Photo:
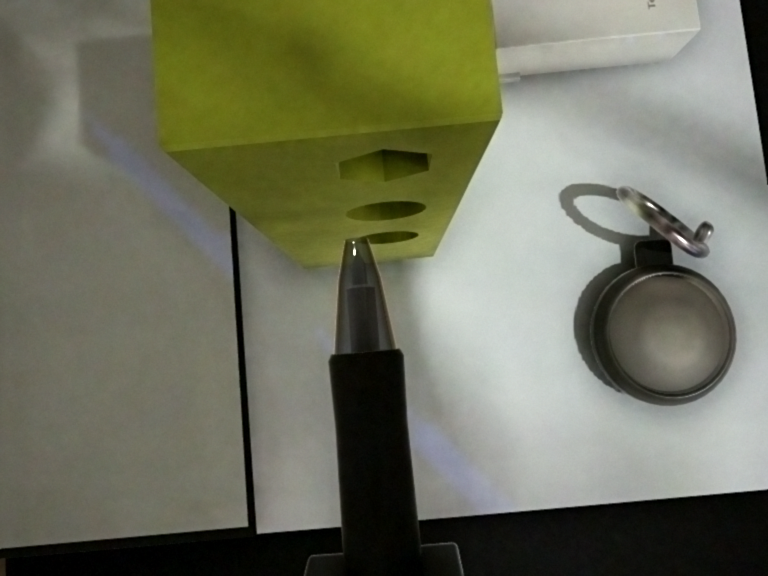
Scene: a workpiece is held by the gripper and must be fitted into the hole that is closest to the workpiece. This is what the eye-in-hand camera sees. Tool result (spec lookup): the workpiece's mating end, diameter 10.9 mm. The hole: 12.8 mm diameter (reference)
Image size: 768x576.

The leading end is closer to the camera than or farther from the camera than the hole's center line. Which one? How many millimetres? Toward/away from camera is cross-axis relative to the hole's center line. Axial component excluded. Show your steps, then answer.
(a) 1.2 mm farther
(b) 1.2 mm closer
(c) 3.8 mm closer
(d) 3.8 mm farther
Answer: Leading end at (356, 239), hole at (385, 211)
Gap along the axis ≈ 4.8 mm
Pushed straight in, it lands at (353, 208)
Its miss has a component of 5.6 px closer to the camera
Scale that way ≈ 1.48 px/mm
Offset = 5.6 / 1.48 = 3.8 mm
=> c

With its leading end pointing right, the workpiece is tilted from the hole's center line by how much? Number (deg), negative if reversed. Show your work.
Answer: Leading end at (356, 239)
30 mm back along its center line: (373, 440)
If it were straight, that would be at (374, 440)
The difference has a component of 1.4 px left
At about 6.8 px/mm, that's 1.4 / 6.8 = 0.2 mm
Its rear end leans asin(0.2 / 30) = 0° that way
=> 0
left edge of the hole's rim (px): (345, 215)
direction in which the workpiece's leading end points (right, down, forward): [-0.09, -0.99, 0.09]
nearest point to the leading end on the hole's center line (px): (388, 241)
